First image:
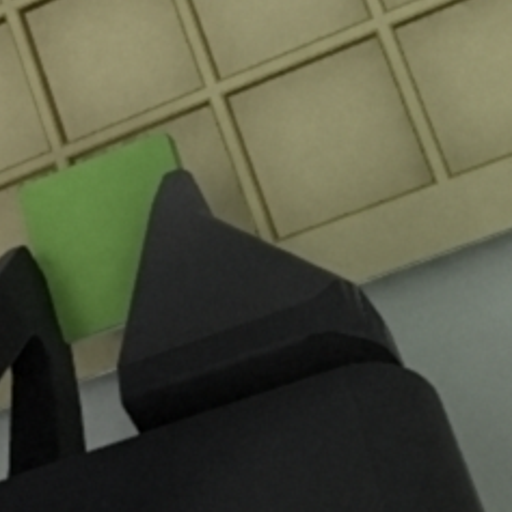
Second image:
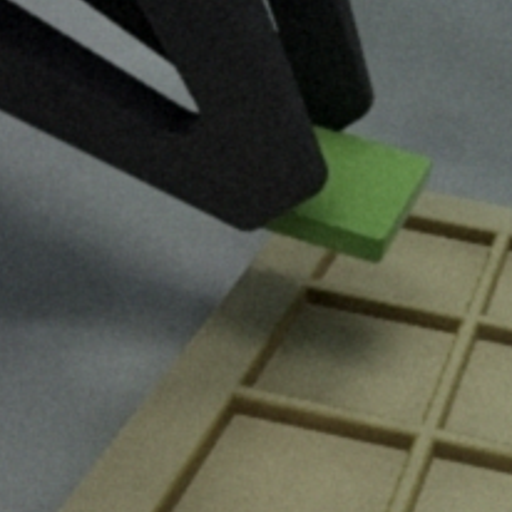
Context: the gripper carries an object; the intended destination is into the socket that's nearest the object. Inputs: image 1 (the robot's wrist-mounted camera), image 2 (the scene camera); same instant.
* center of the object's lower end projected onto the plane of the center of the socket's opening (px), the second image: (317, 332)

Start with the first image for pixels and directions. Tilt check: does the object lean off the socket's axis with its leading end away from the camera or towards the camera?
towards

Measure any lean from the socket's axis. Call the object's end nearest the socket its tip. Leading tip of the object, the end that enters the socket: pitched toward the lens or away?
Toward the lens
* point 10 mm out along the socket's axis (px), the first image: (143, 197)

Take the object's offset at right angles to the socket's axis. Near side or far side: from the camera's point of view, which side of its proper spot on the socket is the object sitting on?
Near side

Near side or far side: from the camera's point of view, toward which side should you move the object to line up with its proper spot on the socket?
Far side
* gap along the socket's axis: 23.5 mm
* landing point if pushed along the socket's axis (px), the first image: (164, 244)
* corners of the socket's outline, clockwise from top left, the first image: (67, 158), (208, 100), (260, 245), (114, 299)
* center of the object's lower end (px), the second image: (319, 194)
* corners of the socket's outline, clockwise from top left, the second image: (306, 286), (462, 319), (420, 423), (241, 383)

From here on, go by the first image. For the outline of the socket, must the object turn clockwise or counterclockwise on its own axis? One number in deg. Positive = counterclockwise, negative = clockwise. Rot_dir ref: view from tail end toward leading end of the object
0.9
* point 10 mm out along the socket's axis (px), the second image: (361, 293)
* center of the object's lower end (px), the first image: (120, 240)
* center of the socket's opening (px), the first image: (161, 200)
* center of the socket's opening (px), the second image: (359, 349)

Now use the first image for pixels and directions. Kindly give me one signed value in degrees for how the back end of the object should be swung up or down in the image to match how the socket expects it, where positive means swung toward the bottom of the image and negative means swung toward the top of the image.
+5.3°

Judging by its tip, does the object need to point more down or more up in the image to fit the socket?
up
